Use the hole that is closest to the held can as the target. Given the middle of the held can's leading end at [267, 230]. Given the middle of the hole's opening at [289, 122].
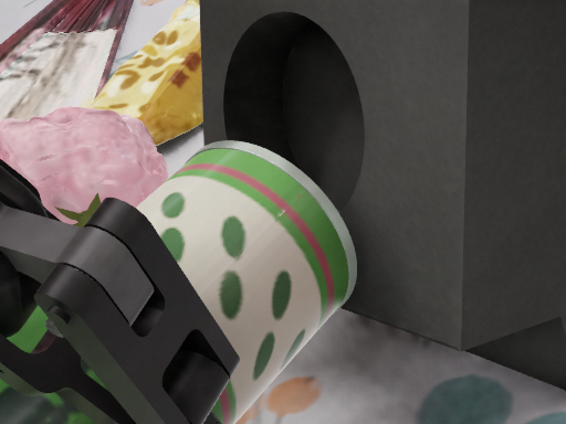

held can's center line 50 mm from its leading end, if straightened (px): [132, 261]
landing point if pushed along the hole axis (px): [305, 221]
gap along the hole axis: 0.016 m
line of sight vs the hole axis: 51°
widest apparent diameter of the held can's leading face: 211 px
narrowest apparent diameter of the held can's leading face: 125 px
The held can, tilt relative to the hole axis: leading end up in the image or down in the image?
up
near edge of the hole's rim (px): [361, 104]
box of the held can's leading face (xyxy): [184, 140, 357, 313]
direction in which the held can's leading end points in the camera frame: [0.56, -0.56, 0.61]
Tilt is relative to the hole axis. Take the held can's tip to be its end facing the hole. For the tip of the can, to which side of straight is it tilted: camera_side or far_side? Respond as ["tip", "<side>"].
["tip", "far_side"]
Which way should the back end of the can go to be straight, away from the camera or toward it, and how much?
Away from the camera, 5 degrees.
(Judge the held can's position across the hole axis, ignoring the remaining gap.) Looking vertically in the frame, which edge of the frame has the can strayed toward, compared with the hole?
The bottom edge
